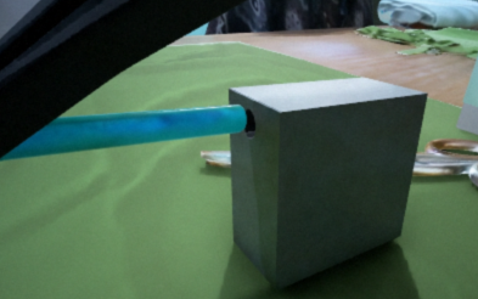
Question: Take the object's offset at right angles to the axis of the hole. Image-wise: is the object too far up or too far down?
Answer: Too far up
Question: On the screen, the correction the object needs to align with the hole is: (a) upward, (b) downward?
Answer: (b) downward
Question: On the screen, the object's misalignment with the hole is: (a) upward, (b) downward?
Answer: (a) upward
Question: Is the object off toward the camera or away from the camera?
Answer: toward the camera
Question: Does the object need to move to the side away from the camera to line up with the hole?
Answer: Yes
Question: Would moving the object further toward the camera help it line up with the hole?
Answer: No
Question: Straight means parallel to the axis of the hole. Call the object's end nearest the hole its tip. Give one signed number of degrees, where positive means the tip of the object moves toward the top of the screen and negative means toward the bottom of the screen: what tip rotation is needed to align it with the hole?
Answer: 2
